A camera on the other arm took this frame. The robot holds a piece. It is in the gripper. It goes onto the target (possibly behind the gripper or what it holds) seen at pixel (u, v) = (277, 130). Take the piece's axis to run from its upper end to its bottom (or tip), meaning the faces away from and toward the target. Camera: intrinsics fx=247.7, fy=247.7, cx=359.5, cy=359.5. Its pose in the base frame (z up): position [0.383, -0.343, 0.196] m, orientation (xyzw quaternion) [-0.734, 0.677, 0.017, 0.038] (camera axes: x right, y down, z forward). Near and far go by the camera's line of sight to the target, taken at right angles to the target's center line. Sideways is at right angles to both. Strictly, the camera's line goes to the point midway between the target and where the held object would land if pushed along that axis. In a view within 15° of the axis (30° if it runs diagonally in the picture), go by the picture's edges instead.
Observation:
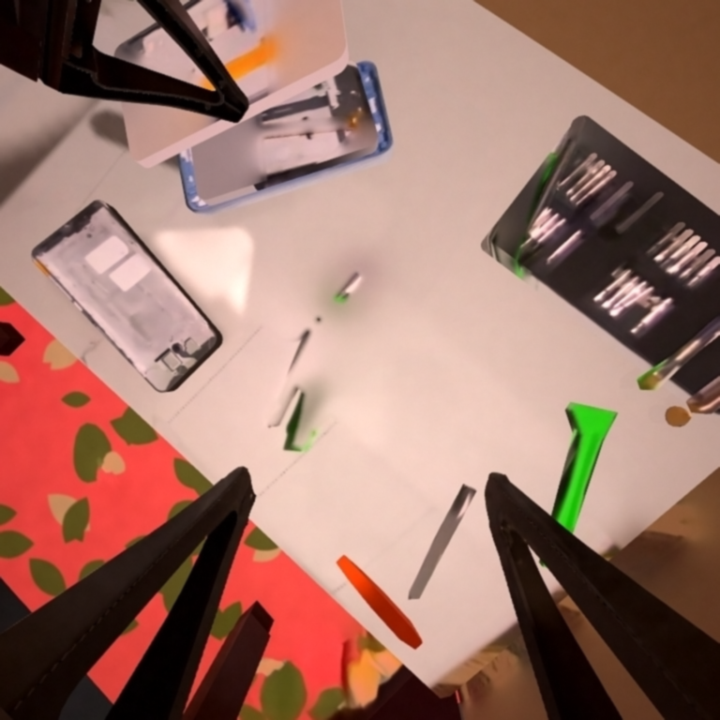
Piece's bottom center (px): (228, 62)
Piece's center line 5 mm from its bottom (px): (221, 52)
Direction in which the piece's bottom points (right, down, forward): [0.21, 0.01, 0.98]
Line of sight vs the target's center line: 48°
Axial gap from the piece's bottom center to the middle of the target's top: 41.7 mm
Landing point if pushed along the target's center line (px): (260, 128)
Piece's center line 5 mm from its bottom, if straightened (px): (223, 52)
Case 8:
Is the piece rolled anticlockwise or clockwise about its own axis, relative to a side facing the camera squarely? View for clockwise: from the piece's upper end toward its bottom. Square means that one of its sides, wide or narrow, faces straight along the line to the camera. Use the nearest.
Clockwise
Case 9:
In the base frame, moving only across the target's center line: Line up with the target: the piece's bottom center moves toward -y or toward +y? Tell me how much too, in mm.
13.6 mm -y
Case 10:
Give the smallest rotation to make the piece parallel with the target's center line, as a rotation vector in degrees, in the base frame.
[8, 2, 0]
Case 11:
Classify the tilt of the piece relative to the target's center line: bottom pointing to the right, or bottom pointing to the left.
Right
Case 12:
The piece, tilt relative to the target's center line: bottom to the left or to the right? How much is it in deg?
8° right
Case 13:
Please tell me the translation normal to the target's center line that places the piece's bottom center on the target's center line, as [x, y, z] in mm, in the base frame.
[-1.3, -13.6, 0.0]
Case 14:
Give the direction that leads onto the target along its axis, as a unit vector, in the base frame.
[0.00, 0.00, -1.00]
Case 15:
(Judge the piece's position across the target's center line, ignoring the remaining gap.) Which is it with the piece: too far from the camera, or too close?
Too far from the camera, 7.7 mm.
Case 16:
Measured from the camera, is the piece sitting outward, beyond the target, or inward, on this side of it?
Outward
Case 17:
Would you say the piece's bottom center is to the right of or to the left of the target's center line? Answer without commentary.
Left
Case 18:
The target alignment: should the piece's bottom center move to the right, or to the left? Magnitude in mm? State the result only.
11.2 mm right
